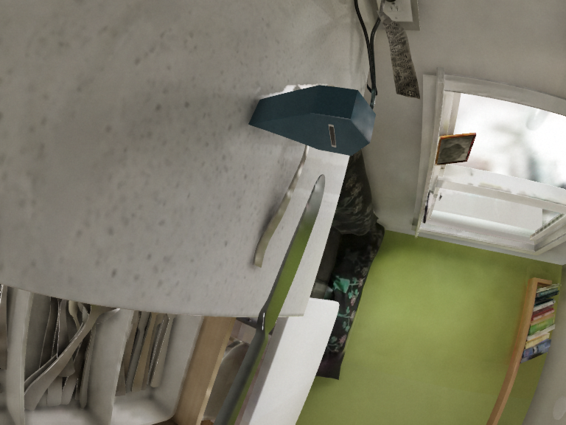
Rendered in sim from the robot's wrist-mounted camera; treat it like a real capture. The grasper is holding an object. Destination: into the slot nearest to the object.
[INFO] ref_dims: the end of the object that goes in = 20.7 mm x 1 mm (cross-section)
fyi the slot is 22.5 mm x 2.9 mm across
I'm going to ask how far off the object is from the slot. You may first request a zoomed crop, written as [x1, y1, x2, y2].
[150, 70, 390, 310]
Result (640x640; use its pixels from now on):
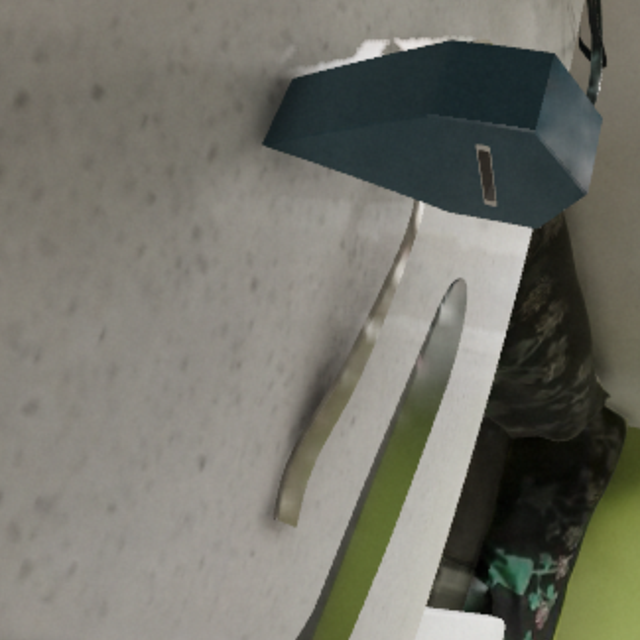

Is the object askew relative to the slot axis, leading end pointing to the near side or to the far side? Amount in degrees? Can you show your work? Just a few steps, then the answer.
If it were straight, the object would be seen about 67° from end-on
It's seen about 43° from end-on
Its rear end leans 67 - 43 = 24° to the near side, so its leading end points to the far side
Answer: far side, 24°

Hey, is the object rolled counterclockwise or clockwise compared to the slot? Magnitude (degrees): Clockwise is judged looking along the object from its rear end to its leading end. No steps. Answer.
counterclockwise, 3°

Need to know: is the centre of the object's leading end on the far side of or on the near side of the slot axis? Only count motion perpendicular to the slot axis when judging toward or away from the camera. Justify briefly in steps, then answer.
Leading end at [465, 288], slot at [487, 177]
Gap along the axis ≈ 29.6 mm
Pushed straight in, it lands at [495, 184]
Its miss has a component of 4.9 px to the far side
Scale that way ≈ 2.1 px/mm
Offset = 4.9 / 2.1 = 2.3 mm
Answer: far side
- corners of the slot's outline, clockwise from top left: [477, 149], [489, 151], [495, 202], [484, 200]
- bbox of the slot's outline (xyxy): [477, 149, 495, 202]
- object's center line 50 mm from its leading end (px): [400, 460]
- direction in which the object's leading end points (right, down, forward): [0.34, -0.73, 0.59]
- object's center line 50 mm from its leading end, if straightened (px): [402, 495]
